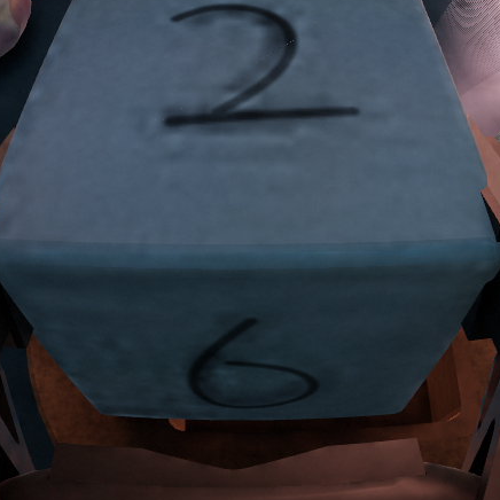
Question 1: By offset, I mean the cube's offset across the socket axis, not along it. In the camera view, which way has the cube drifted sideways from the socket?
To the left
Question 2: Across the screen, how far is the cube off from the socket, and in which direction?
16.1 mm to the left
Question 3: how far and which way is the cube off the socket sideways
16.1 mm left
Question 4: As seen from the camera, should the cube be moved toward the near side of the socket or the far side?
far
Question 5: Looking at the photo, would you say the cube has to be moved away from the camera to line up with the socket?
Yes
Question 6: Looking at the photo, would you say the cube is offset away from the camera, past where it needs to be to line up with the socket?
No
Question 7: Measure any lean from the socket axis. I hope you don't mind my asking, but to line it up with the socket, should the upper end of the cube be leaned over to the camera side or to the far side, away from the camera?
Camera side
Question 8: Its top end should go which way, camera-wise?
Toward the camera.
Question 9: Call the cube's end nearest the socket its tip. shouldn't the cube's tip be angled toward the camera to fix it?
no
